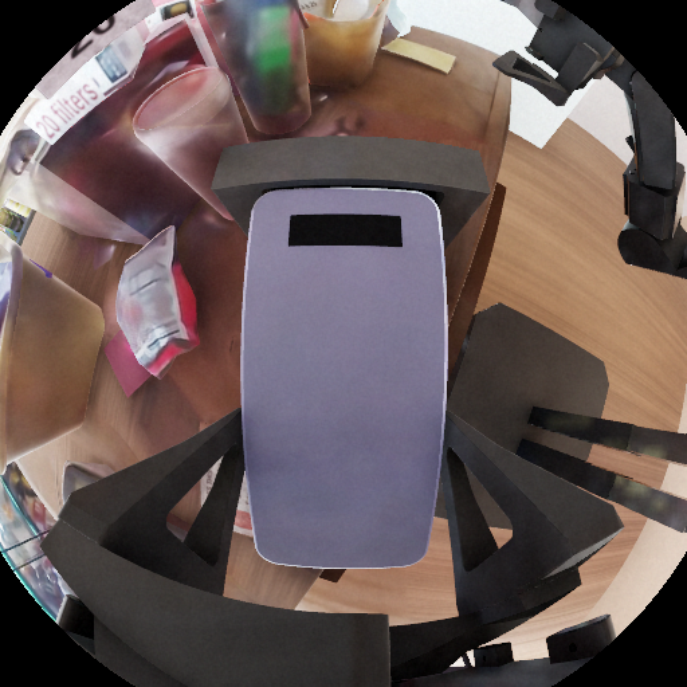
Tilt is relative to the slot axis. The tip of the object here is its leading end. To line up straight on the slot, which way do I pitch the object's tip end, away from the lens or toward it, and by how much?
Away from the lens, 3°

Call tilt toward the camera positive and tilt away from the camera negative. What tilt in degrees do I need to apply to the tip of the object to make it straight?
-3°

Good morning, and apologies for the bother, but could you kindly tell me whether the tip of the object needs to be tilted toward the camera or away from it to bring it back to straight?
Away

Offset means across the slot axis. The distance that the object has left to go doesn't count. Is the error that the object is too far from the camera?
No

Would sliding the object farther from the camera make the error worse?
No

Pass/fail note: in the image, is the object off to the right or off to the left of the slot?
Off to the left

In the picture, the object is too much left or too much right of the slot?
Too much left

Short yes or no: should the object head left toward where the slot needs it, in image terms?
No
